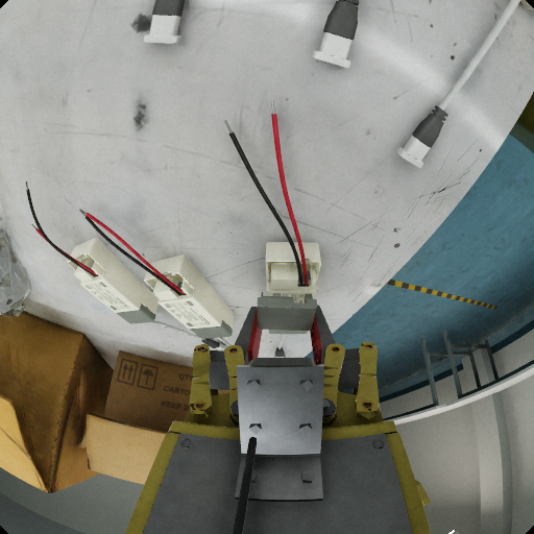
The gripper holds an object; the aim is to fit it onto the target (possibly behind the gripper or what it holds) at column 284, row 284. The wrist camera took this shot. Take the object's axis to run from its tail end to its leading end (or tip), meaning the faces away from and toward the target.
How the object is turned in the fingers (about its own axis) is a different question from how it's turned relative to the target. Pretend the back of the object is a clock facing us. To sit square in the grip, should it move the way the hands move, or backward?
It should move backward, 5°.

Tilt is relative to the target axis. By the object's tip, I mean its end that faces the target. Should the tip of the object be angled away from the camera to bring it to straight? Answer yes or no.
no

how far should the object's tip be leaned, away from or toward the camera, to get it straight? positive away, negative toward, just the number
-11°

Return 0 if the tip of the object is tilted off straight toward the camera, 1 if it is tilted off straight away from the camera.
1

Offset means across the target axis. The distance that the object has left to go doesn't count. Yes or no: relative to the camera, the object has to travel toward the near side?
Yes

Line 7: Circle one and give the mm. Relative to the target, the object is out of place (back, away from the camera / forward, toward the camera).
Back, away from the camera, 5.7 mm

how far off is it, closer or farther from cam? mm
farther, 5.7 mm
